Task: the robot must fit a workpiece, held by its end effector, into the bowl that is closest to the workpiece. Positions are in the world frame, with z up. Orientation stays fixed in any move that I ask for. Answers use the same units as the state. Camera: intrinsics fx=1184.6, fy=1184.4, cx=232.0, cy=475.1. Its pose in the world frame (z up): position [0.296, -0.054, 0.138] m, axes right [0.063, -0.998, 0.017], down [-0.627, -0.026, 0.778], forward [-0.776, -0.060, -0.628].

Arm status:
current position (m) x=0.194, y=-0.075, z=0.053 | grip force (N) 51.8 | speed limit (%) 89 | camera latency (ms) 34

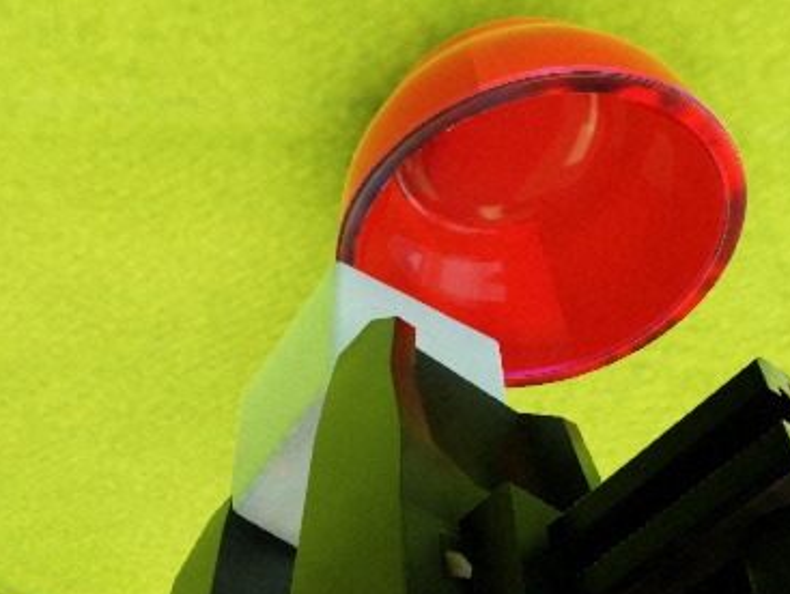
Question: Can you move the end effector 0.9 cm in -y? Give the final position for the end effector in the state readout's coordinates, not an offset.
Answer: x=0.194, y=-0.084, z=0.053
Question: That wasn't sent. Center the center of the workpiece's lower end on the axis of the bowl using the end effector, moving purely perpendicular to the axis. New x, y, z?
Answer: x=0.210, y=-0.093, z=0.053
